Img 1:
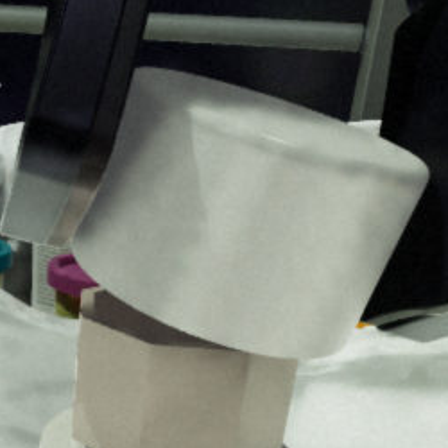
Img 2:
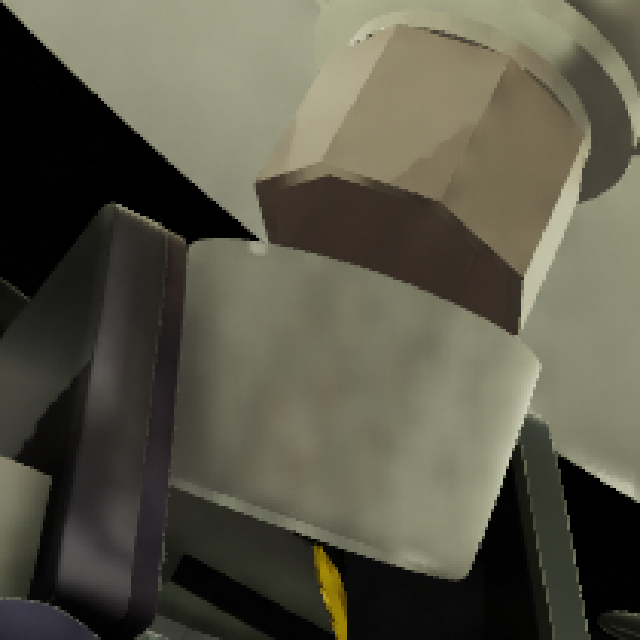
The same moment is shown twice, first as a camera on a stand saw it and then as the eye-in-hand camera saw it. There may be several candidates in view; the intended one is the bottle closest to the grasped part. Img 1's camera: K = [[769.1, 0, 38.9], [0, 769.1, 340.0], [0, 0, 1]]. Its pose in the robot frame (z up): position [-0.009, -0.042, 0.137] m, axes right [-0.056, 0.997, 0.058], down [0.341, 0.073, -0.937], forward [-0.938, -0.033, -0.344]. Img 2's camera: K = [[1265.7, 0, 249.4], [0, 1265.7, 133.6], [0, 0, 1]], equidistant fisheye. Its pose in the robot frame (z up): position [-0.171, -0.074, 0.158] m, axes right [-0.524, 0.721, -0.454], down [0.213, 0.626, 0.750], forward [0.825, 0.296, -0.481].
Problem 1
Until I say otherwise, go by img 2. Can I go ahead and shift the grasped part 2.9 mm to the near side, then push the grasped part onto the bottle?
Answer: No. Tilt the grasped part's tail end 7.5° left and 12.1° to the near side, pivoting on its leading end. Then make that move, and push it straight on.
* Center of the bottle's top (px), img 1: (186, 308)
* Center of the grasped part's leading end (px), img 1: (208, 281)
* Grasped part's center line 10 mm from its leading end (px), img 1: (244, 192)
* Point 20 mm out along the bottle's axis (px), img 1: (210, 120)
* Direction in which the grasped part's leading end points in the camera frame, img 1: [-0.26, 0.85, 0.45]
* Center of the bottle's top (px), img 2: (388, 261)
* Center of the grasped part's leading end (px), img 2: (362, 314)
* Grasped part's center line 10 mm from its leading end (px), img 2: (321, 430)
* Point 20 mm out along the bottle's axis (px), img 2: (277, 475)
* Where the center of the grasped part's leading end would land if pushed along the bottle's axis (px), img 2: (382, 276)
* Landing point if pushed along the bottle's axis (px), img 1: (203, 316)
